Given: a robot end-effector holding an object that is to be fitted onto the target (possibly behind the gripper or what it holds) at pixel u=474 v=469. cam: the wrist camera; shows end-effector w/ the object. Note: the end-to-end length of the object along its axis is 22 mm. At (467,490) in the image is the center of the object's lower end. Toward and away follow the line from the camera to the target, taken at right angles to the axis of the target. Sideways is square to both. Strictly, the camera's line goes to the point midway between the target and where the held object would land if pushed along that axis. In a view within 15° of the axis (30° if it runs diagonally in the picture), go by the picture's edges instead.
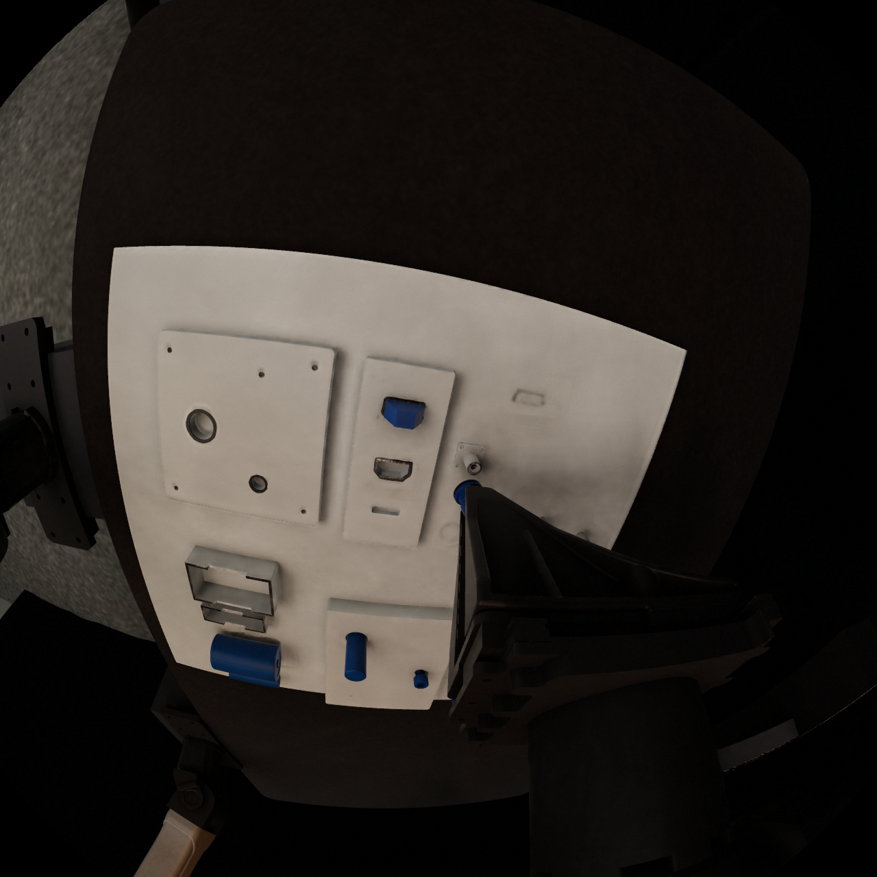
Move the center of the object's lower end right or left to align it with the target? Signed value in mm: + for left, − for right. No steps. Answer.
-8.0
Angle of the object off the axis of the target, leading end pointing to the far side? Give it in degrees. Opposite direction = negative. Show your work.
If it were straight, the object would be seen about 32° from end-on
It's seen about 47° from end-on
Its tail end leans 47 - 32 = 15° to the far side, so its leading end points to the near side
Final answer: -15
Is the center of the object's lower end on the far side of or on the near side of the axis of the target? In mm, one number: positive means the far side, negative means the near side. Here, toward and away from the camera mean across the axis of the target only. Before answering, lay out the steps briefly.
Leading end at (467,490), target at (474,469)
Gap along the axis ≈ 34.2 mm
Pushed straight on, it lands at (455,460)
Its miss has a component of 15.4 px to the near side
Scale that way ≈ 1.56 px/mm
Offset = 15.4 / 1.56 = 9.9 mm
Final answer: -9.9
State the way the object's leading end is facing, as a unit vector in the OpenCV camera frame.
[-0.30, -0.54, 0.79]
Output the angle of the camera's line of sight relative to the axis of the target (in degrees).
29°
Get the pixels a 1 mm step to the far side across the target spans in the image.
1.5
